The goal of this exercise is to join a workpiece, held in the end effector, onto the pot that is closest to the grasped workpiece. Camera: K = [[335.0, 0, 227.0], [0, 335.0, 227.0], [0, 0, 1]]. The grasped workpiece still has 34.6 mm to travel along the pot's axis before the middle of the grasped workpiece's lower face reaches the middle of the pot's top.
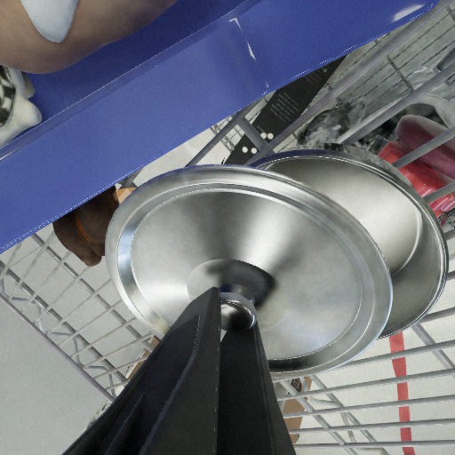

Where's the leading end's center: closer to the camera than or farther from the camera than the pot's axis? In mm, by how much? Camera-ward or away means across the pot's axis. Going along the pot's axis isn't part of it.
closer, 3.6 mm
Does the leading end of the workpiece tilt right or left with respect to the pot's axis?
left
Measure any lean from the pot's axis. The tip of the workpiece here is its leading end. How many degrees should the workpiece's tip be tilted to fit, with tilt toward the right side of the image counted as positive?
10°
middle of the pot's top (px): (311, 262)
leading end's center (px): (238, 288)
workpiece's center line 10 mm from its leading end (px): (231, 309)
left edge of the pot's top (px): (209, 215)
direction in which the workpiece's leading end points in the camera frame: [0.24, -0.58, 0.78]
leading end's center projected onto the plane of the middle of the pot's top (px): (268, 235)
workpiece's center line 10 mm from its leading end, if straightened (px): (226, 307)
